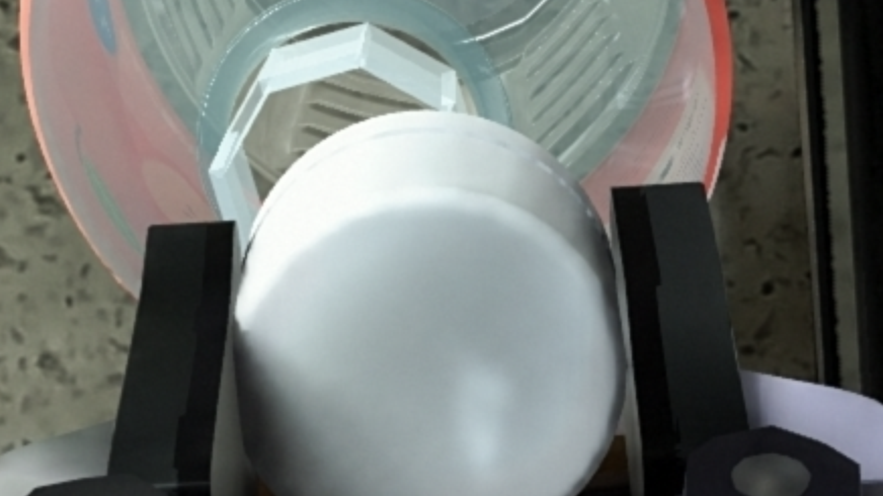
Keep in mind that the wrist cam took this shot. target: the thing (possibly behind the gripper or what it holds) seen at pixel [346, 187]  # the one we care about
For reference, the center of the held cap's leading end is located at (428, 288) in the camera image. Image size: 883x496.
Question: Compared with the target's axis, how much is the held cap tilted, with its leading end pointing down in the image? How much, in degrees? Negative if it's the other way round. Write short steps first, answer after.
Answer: Leading end at (428, 288)
20 mm back along its center line: (422, 378)
If it were straight, that would be at (426, 359)
The difference has a component of 19.7 px down in the image
At about 12.86 px/mm, that's 19.7 / 12.86 = 1.5 mm
Its tail end leans asin(1.5 / 20) = 4° that way, so its leading end points up in the image
Answer: -4
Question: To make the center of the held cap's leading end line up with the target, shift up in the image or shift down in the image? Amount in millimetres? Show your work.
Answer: Leading end at (428, 288), target at (346, 187)
Gap along the axis ≈ 25.9 mm
Pushed straight on, it lands at (431, 215)
Its miss has a component of 28.2 px down in the image
Scale that way ≈ 10.43 px/mm
Offset = 28.2 / 10.43 = 2.7 mm
Answer: 2.7 mm up
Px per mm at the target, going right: 10.7
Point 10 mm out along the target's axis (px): (342, 212)
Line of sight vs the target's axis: 13°
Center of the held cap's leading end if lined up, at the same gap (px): (333, 256)
